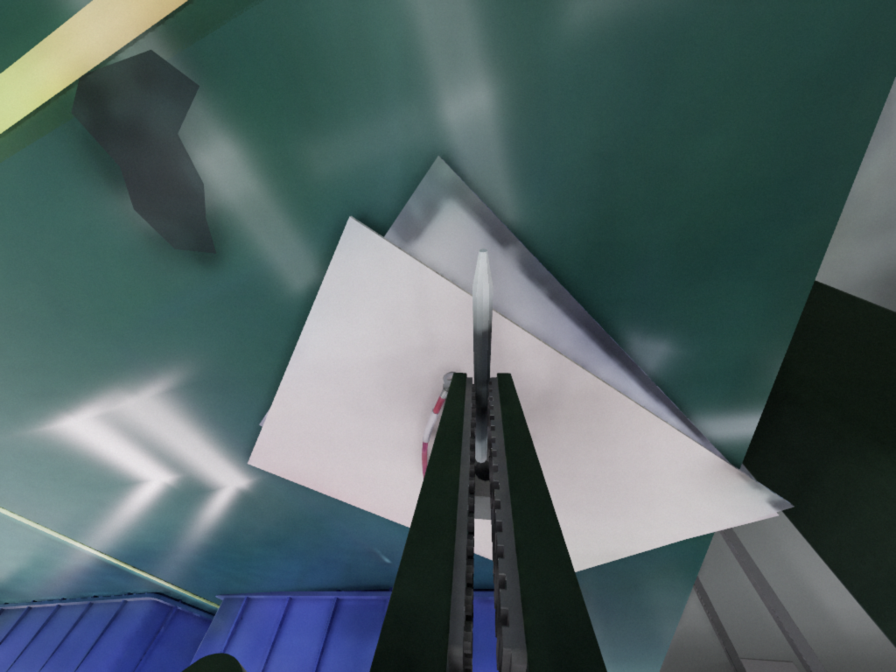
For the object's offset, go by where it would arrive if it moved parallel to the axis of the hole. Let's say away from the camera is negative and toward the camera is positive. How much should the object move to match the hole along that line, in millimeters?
-6.6 mm

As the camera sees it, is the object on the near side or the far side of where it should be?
the near side

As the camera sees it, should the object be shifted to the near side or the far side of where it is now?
the far side

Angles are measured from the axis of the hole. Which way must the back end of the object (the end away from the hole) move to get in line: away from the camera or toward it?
Away from the camera

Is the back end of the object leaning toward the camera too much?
Yes

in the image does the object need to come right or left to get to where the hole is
right

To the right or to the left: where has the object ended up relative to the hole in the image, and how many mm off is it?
To the left, 2.5 mm

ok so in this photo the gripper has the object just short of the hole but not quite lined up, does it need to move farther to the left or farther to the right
farther to the right
